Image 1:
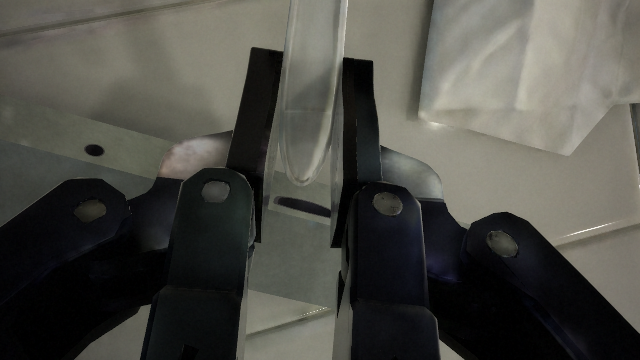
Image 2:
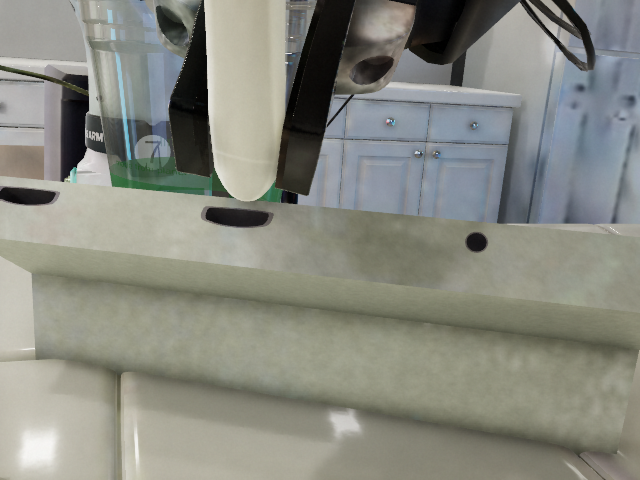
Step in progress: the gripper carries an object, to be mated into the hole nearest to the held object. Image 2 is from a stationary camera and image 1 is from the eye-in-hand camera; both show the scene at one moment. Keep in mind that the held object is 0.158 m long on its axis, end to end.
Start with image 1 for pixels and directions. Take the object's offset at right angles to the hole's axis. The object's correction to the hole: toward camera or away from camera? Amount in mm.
Away from camera, 2.7 mm.
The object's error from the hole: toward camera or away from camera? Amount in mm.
Toward camera, 2.7 mm.
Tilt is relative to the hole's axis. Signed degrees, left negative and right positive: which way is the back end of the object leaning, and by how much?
-13°
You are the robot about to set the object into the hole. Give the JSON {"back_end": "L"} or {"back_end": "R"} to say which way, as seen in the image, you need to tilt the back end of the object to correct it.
{"back_end": "R"}
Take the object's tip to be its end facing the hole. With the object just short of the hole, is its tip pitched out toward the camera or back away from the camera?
Back away from the camera
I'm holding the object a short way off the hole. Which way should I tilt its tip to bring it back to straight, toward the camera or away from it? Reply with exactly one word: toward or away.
toward
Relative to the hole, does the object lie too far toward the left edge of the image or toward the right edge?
It lies too far toward the left edge.
